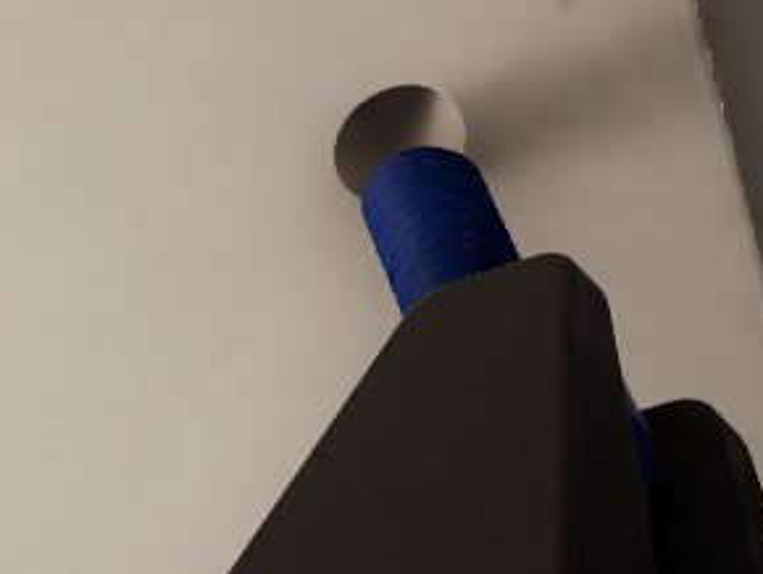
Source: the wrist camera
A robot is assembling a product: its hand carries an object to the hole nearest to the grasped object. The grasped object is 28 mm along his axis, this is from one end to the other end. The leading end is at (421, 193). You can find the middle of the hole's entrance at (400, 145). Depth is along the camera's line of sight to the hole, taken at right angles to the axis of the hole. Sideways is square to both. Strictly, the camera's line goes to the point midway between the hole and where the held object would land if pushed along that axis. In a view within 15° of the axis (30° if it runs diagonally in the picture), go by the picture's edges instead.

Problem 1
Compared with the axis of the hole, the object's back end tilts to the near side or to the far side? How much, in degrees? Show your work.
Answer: If it were straight, the object would be seen about 37° from end-on
It's seen about 39° from end-on
Its back end leans 39 - 37 = 2° to the far side, so its leading end points to the near side
Answer: 2° to the far side
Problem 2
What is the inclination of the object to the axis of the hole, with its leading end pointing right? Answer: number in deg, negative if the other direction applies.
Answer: +3
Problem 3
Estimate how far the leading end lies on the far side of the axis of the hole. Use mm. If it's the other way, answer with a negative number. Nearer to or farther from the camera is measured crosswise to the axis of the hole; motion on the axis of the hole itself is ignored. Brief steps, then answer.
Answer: Leading end at (421, 193), hole at (400, 145)
Gap along the axis ≈ 5.1 mm
Pushed straight in, it lands at (399, 153)
Its miss has a component of 6.1 px to the far side
Scale that way ≈ 12.16 px/mm
Offset = 6.1 / 12.16 = 0.5 mm
Answer: +0.5
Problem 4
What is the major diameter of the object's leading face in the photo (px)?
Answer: 125
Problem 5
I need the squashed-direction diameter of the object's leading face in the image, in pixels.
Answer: 98
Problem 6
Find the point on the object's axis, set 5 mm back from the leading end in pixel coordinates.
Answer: (441, 239)
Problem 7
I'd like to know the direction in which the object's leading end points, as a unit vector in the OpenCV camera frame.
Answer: [-0.25, -0.41, 0.88]
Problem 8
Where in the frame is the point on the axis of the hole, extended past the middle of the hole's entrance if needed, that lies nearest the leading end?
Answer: (422, 185)
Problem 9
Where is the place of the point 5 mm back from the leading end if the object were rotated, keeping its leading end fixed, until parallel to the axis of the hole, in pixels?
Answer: (443, 235)
